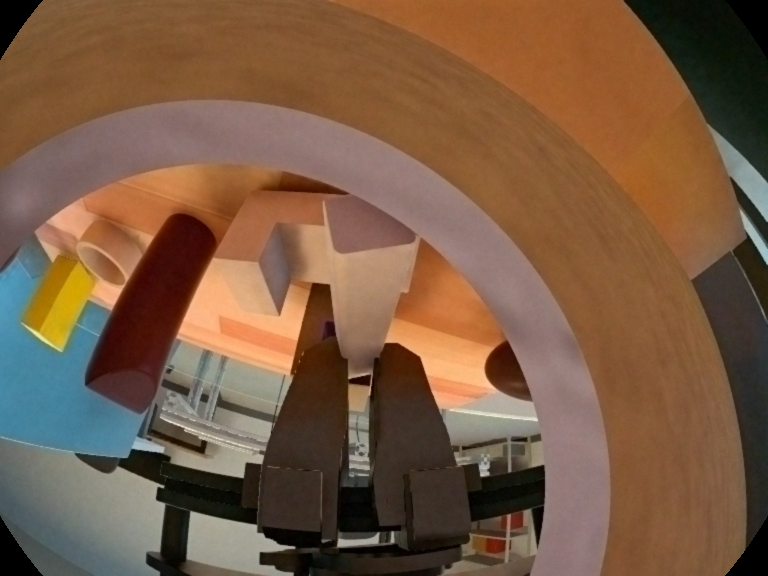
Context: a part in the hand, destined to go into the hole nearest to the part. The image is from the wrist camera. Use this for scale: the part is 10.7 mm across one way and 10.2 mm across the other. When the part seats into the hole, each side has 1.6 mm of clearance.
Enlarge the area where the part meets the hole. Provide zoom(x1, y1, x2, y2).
zoom(270, 240, 460, 430)
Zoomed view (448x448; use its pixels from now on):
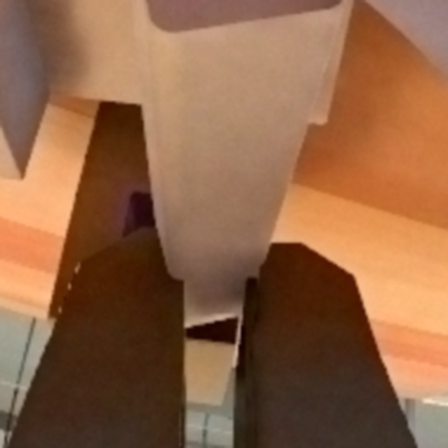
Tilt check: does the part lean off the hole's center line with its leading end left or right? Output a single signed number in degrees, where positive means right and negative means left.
1
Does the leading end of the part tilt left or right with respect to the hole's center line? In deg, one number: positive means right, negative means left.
1
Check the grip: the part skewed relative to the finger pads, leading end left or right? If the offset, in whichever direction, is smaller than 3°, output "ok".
ok
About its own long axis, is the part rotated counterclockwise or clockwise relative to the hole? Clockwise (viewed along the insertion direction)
Counterclockwise
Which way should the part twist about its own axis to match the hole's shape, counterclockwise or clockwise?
Clockwise
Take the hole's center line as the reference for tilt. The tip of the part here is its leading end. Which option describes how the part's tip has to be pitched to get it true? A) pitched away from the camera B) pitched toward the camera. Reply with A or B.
B
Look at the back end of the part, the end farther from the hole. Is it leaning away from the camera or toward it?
Toward it
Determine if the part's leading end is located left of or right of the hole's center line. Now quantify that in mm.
Right, 5.4 mm
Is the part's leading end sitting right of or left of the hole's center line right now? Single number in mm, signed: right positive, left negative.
5.4
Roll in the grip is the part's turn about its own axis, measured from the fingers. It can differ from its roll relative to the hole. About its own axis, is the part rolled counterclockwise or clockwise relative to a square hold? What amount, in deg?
Counterclockwise, 14°
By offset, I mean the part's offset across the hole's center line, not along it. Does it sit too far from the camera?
No.
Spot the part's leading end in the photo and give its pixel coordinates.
[205, 287]
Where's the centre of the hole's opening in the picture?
[169, 235]
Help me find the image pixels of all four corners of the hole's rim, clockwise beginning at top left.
[131, 190], [221, 203], [210, 283], [115, 269]
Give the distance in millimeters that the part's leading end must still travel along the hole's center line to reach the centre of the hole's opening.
2.9 mm
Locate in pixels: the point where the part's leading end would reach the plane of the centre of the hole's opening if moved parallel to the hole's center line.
[204, 295]
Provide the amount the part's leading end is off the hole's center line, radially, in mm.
10.7 mm
